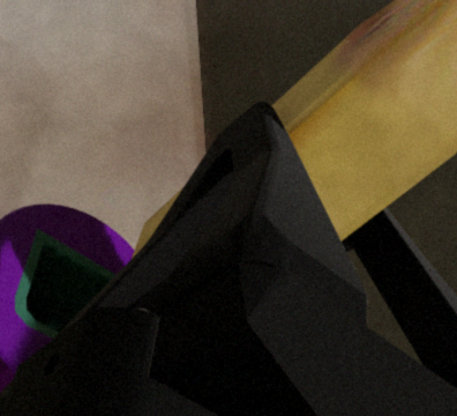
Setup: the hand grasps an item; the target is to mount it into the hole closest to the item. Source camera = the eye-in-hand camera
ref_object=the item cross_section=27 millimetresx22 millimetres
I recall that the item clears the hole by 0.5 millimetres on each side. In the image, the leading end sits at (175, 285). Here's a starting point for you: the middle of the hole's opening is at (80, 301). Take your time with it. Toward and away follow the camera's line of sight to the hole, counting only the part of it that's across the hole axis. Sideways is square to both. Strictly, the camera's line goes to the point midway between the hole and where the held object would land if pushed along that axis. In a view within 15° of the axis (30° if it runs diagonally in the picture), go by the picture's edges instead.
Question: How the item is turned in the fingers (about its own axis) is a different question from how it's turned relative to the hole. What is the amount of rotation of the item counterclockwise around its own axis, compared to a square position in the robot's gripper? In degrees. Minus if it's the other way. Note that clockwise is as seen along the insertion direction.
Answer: -8
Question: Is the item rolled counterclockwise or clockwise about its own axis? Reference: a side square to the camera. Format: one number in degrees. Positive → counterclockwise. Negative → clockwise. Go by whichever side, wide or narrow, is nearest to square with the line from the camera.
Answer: 22
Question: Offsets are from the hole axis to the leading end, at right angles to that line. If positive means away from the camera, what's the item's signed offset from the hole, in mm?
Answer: +3.7 mm
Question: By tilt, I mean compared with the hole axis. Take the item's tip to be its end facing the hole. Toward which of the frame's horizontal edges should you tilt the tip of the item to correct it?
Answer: Toward the top edge
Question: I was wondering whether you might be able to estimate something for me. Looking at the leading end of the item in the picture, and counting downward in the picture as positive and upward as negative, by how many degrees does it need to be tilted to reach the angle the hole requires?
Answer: -5°
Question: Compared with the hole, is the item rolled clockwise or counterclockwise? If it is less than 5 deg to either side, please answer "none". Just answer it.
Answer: Clockwise
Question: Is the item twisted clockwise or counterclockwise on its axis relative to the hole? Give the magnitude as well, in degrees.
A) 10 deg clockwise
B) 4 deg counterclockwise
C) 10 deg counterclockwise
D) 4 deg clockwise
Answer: A
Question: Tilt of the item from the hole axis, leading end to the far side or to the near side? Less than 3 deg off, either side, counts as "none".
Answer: Near side
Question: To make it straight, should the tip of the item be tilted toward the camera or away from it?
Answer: The tip should be tilted 6° away from the camera.
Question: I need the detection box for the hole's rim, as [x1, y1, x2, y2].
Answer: [21, 240, 131, 363]
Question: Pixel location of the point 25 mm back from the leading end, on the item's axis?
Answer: (246, 226)
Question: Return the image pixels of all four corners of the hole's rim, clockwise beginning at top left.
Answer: (44, 240), (131, 291), (117, 363), (21, 313)
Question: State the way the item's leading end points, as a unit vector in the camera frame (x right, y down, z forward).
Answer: [-0.67, 0.58, 0.47]
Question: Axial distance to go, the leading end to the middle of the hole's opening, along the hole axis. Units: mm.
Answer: 25.7 mm
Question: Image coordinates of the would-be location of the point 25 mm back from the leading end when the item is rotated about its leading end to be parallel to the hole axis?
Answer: (247, 237)
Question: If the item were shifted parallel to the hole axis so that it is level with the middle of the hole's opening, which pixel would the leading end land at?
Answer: (112, 328)
